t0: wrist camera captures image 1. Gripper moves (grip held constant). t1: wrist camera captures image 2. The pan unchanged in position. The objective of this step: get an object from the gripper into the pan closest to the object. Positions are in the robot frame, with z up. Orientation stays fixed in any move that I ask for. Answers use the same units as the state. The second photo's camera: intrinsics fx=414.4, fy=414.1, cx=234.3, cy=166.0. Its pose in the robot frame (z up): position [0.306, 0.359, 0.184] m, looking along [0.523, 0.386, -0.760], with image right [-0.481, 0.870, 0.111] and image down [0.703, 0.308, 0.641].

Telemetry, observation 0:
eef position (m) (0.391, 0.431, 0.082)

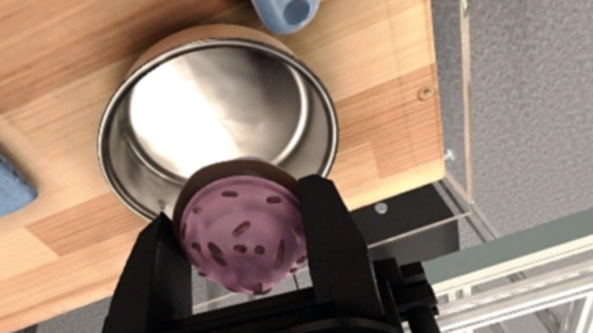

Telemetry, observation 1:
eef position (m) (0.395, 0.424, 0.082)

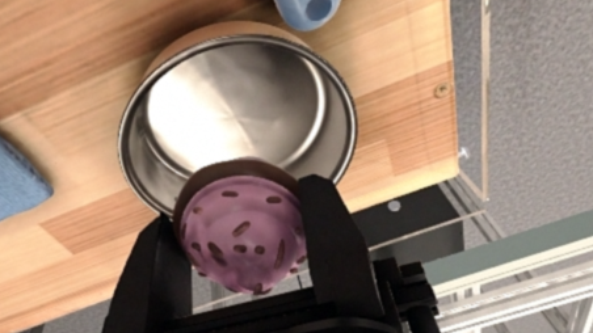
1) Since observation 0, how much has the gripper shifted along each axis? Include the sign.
(0.004, -0.007, 0.000)
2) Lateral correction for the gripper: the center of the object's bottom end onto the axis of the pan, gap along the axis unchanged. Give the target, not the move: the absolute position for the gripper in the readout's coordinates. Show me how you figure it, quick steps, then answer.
Now at (0.395, 0.424, 0.082)
Move by (-0.010, -0.007, 0.000)
x: 0.395 - 0.010 = 0.385
y: 0.424 - 0.007 = 0.417
z: 0.082 + 0.000 = 0.082
Answer: (0.385, 0.417, 0.082)
